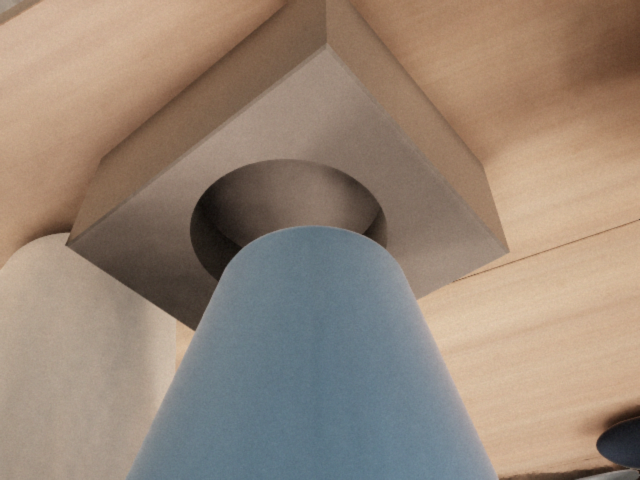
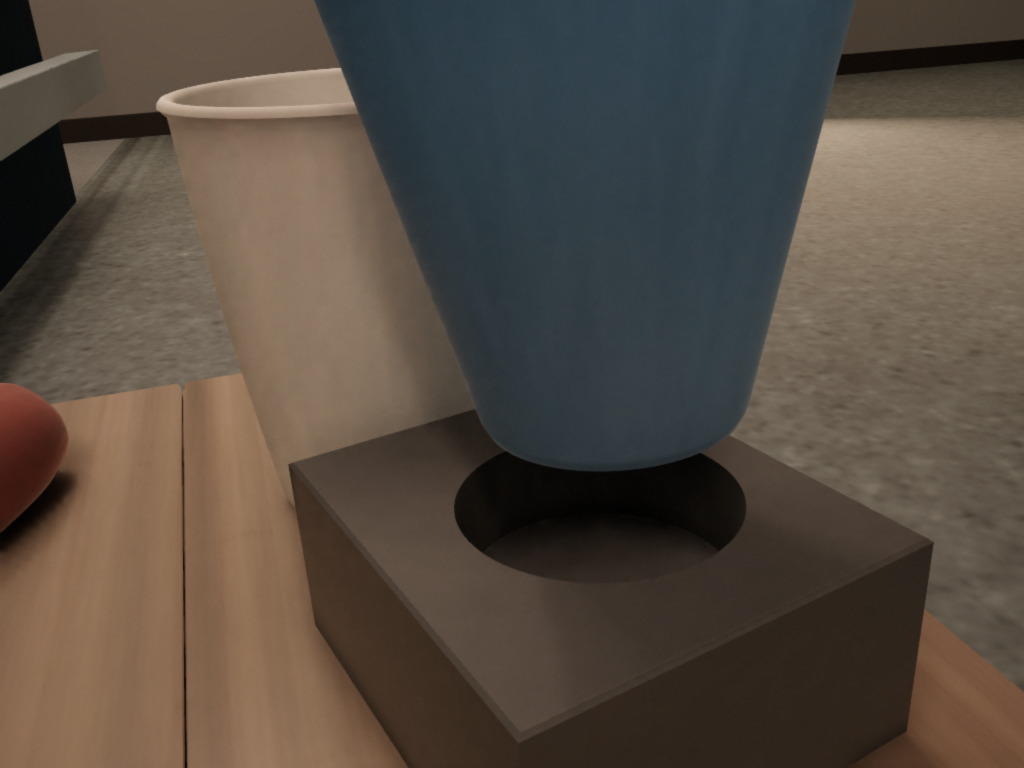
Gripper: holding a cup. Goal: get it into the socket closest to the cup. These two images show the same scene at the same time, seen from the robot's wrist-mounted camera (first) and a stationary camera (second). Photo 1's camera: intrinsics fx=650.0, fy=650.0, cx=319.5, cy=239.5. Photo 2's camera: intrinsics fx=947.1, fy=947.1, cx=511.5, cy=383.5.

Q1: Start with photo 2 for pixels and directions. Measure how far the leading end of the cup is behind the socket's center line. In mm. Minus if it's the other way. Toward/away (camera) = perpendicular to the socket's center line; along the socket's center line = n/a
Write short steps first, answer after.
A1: Photo 2: leading end at [612, 414], socket at [598, 497]
Photo 1: leading end at [313, 285], socket at [289, 239]
Let g be the gap along the axis, d the offset away from photo 2's camera, and s the offset to the right in photo 2
s ≈ 2.7 mm
In photo 2 it looks 13.3 mm out along the axis: 0.86 g + 0.51 d = 13.3
In photo 1 it looks 6.2 mm across the axis (right is positive): -0.99 d - 0.14 s = 6.2
Solving: g = 19.4 mm, d = -6.6 mm
Answer: -6.6
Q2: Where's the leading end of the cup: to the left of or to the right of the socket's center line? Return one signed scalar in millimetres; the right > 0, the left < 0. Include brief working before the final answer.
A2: Leading end at [612, 414], socket at [598, 497]
Gap along the axis ≈ 19.3 mm
Pushed straight in, it lands at [614, 517]
Its miss has a component of 15.9 px to the right
Scale that way ≈ 5.81 px/mm
Offset = 15.9 / 5.81 = 2.7 mm
Answer: 2.7
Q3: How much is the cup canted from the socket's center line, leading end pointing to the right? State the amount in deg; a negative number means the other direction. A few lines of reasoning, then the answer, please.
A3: Leading end at [612, 414]
50 mm back along its center line: [591, 94]
If it were straight, that would be at [608, 93]
The difference has a component of 17.4 px to the left
At about 7.14 px/mm, that's 17.4 / 7.14 = 2.4 mm
Its back end leans asin(2.4 / 50) = 3° that way, so its leading end points to the right
Answer: 3
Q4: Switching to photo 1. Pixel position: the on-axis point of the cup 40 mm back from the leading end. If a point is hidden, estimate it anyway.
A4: [313, 446]
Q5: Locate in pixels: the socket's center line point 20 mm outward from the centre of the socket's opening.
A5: [286, 297]
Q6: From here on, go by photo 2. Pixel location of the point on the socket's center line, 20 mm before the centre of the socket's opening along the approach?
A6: [595, 394]
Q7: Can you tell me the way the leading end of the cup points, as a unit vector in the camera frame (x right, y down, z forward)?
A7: [0.10, 0.91, 0.39]
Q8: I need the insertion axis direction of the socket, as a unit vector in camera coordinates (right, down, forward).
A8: [0.05, 0.92, 0.40]
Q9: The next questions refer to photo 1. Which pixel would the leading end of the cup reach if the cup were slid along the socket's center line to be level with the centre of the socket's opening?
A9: [314, 230]
